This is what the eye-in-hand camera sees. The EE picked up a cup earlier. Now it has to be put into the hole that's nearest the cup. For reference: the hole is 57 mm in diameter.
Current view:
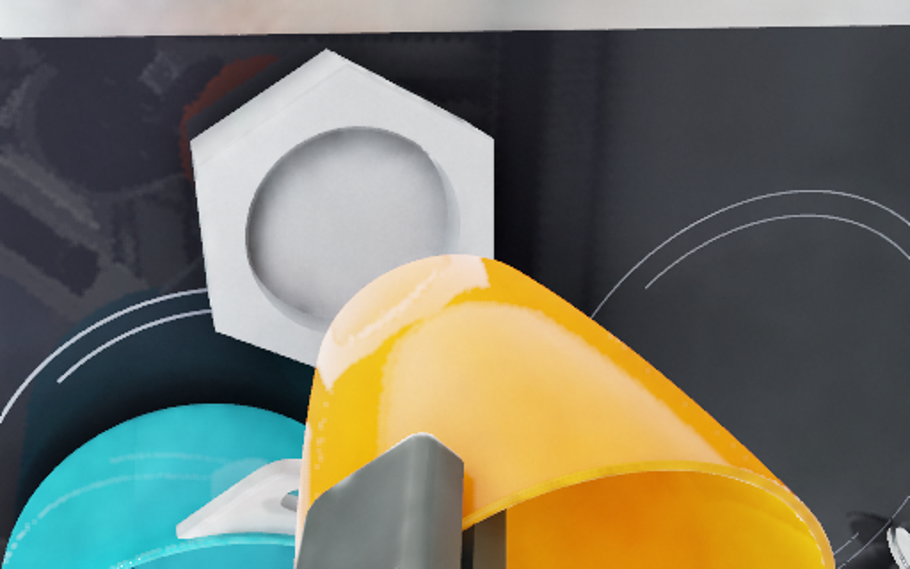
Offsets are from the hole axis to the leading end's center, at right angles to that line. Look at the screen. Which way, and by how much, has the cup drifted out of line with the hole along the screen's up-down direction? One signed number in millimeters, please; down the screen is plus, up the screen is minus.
+7 mm

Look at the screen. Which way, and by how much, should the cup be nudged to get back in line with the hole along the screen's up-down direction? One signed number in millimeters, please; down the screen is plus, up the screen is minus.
-7 mm

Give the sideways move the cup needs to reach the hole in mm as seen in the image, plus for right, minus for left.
-3 mm

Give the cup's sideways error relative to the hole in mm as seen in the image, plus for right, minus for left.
+3 mm

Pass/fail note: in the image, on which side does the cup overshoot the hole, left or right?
Right

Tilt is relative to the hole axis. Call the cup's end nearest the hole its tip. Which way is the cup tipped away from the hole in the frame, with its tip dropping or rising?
rising

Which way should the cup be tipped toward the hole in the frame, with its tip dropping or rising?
dropping

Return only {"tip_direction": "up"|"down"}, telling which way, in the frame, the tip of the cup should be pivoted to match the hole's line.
{"tip_direction": "down"}
